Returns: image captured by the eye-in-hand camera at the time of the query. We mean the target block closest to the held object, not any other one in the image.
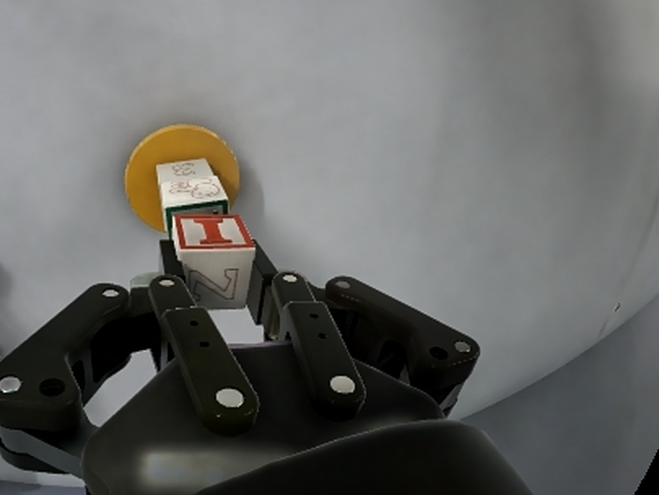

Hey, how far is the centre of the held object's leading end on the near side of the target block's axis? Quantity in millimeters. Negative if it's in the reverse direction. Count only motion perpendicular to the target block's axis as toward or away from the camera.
-2.4

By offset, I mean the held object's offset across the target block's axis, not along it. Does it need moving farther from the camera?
No.

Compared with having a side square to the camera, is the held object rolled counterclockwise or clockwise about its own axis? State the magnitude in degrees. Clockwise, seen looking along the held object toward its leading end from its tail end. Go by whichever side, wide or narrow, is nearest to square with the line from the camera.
18° clockwise

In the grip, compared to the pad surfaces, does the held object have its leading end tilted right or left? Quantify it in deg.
0°

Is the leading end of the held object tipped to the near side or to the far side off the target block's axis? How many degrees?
0°

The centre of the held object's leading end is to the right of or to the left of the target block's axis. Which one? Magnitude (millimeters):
0.8 mm right

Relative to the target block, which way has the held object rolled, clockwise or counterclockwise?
Clockwise

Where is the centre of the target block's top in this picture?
[198, 231]

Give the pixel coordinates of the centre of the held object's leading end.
[204, 243]

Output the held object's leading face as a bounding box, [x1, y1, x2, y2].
[170, 213, 239, 271]

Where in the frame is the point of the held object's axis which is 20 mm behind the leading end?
[210, 267]

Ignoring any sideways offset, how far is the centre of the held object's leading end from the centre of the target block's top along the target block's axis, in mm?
7.9 mm

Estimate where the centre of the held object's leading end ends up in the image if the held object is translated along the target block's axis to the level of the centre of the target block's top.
[201, 234]

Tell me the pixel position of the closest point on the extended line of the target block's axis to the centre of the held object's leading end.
[201, 239]

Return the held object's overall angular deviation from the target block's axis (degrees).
0
